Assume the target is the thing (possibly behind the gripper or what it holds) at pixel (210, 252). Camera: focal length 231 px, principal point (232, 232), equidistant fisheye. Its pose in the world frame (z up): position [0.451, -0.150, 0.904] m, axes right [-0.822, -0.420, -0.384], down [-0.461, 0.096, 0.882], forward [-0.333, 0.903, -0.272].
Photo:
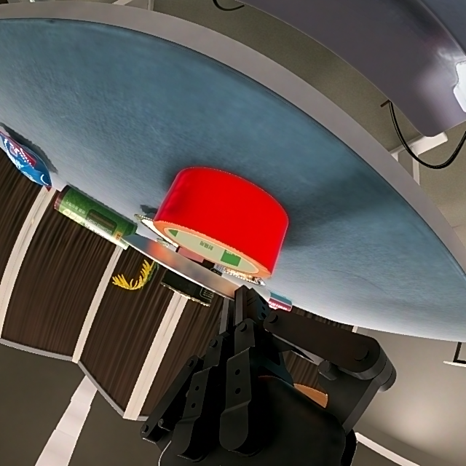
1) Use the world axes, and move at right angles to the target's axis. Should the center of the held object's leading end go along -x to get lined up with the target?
No
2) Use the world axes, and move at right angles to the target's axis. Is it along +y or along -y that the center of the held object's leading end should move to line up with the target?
-y
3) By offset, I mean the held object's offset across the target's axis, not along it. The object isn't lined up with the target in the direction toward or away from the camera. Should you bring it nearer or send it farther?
Nearer
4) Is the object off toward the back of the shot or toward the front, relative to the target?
Toward the back
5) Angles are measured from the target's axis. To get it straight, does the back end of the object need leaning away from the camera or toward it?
Toward the camera
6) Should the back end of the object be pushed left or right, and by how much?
Right, 4°
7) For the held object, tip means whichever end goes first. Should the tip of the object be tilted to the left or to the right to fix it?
The tip should be tilted to the left.
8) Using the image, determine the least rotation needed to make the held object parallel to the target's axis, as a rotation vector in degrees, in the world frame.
[4, -3, 0]
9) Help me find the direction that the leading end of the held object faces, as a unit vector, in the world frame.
[-0.05, -0.08, -1.00]
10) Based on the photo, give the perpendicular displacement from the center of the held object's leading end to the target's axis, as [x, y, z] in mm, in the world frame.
[2.9, -28.3, 0.0]
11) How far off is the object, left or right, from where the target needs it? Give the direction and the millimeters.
5.1 mm left
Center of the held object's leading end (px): (197, 265)
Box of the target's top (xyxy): [152, 220, 271, 278]
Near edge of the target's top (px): (217, 240)
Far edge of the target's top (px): (206, 259)
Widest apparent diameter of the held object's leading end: 126 px
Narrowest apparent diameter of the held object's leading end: 4 px
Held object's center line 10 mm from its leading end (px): (192, 275)
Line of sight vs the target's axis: 81°
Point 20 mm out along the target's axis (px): (199, 275)
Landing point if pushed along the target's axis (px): (202, 254)
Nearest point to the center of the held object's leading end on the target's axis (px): (204, 265)
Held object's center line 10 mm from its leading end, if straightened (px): (193, 275)
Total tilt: 5°
